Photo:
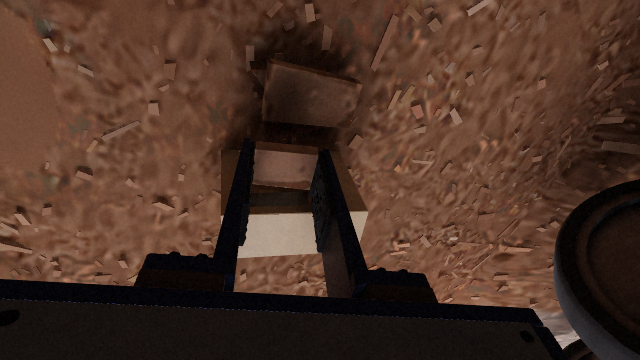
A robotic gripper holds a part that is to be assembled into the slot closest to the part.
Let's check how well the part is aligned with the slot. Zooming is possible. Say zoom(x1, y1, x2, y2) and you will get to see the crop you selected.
zoom(200, 90, 350, 240)
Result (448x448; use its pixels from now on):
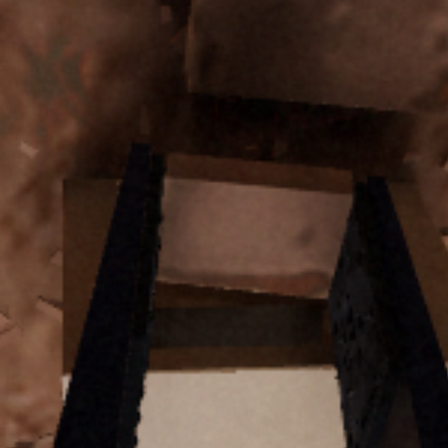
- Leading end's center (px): [241, 279]
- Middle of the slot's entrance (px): [234, 325]
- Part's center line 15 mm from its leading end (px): [248, 213]
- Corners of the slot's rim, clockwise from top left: [131, 307], [325, 304], [337, 344], [135, 349]
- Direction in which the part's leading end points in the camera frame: [-0.15, 0.79, 0.60]
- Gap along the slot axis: 9.4 mm
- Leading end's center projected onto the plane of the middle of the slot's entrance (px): [236, 319]
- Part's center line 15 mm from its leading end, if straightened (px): [248, 211]
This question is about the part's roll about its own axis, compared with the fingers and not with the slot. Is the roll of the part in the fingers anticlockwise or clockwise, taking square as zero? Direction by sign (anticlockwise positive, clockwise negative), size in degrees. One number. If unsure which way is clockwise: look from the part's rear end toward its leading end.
-2
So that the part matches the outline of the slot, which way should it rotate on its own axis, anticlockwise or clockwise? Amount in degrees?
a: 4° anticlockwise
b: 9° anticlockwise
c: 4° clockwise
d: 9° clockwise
b
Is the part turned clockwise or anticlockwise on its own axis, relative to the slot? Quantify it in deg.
9° clockwise
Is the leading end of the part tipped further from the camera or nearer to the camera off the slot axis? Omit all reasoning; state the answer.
Further
